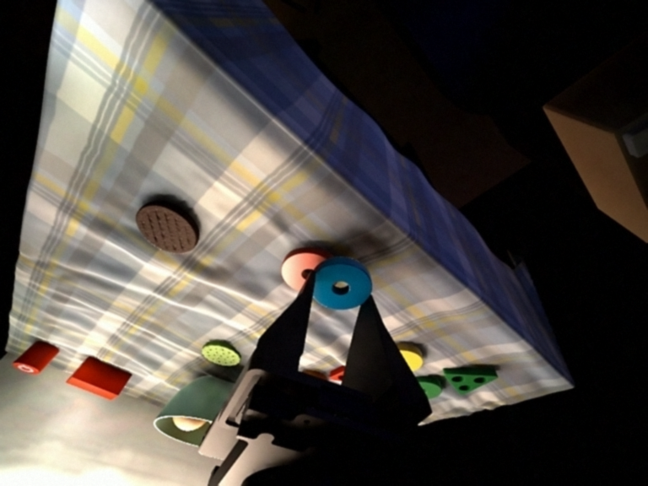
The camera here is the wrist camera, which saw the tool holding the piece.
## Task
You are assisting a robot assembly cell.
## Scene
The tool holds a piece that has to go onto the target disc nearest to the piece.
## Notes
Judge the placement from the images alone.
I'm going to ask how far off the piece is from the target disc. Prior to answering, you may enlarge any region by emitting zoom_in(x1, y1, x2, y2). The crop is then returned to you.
zoom_in(200, 200, 430, 430)
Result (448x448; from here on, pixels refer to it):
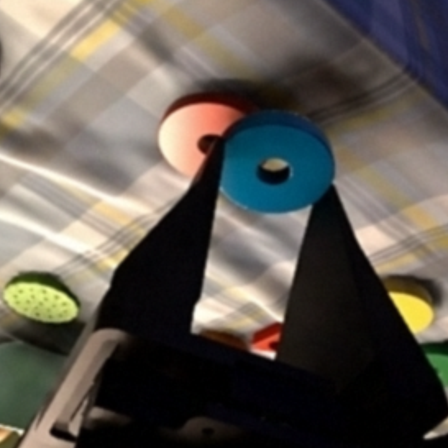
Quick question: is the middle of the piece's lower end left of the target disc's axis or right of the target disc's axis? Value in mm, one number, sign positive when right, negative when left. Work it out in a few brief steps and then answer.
Leading end at (273, 157), target disc at (213, 145)
Gap along the axis ≈ 6.2 mm
Pushed straight on, it lands at (274, 145)
Its miss has a component of 60.4 px right
Scale that way ≈ 2.54 px/mm
Offset = 60.4 / 2.54 = 23.8 mm
=> +23.8
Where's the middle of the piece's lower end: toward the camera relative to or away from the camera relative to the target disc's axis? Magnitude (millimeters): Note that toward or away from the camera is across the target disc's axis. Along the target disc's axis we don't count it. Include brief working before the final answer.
Leading end at (273, 157), target disc at (213, 145)
Gap along the axis ≈ 6.2 mm
Pushed straight on, it lands at (274, 145)
Its miss has a component of 8.4 px toward the camera
Scale that way ≈ 1.8 px/mm
Offset = 8.4 / 1.8 = 4.7 mm
=> 4.7 mm toward
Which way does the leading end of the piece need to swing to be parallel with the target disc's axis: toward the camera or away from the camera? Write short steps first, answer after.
If it were straight, the piece would be seen about 46° from end-on
It's seen about 42° from end-on
Its tail end leans 46 - 42 = 4° toward the camera, so its leading end points away from the camera
=> toward
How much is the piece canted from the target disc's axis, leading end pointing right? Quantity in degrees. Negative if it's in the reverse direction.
-2
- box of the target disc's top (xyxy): [158, 102, 270, 184]
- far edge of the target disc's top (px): (210, 183)
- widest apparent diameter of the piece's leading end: 118 px
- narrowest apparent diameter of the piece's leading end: 89 px
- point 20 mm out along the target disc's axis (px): (205, 184)
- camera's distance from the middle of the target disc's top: 20.5 cm
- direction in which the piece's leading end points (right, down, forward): [0.06, -0.55, 0.83]
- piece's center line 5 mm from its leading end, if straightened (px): (273, 167)
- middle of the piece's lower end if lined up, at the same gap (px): (211, 157)
